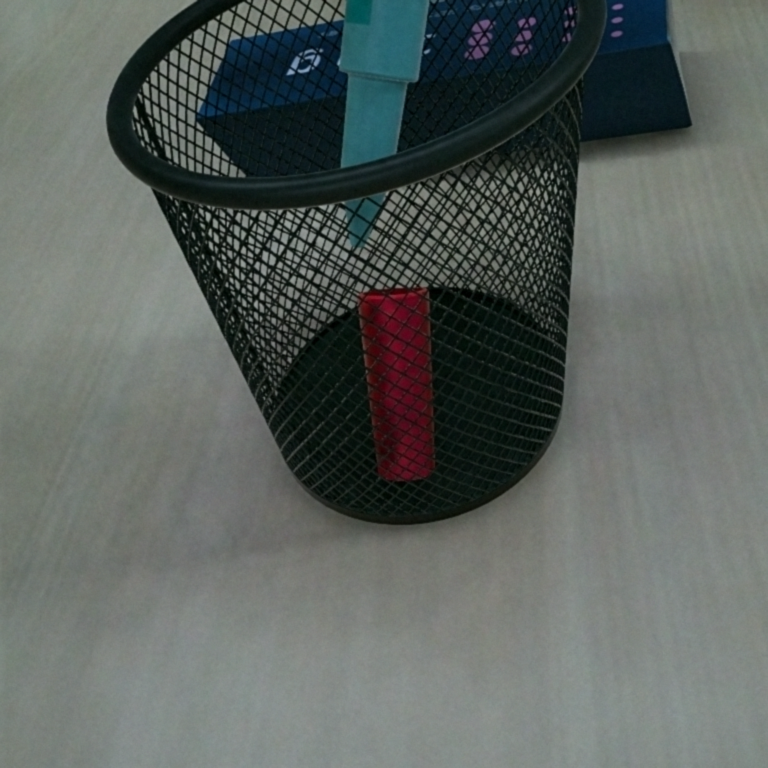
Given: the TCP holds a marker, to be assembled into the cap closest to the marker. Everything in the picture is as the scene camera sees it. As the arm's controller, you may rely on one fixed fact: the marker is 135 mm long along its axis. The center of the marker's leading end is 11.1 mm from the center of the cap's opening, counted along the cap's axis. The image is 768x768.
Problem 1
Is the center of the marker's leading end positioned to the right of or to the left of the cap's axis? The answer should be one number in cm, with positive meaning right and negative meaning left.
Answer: -0.71
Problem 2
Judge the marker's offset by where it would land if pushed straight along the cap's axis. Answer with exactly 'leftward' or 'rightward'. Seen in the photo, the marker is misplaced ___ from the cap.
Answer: leftward
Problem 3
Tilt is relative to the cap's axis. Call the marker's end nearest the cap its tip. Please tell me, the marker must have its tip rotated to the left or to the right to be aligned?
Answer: To the right.
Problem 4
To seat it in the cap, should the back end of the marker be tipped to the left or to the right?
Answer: left
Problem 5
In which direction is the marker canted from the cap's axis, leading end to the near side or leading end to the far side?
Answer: Far side
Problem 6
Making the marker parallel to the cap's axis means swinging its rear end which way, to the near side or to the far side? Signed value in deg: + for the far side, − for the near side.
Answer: 10
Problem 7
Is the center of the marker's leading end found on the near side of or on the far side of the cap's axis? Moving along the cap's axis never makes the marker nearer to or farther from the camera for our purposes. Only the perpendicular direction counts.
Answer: Near side
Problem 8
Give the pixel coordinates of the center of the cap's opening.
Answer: (392, 291)
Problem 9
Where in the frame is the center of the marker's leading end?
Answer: (357, 246)
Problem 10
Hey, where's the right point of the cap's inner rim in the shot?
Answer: (423, 289)
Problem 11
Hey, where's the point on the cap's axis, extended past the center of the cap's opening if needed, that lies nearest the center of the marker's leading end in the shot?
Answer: (388, 242)
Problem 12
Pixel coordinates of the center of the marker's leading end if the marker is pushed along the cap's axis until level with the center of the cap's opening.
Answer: (361, 296)
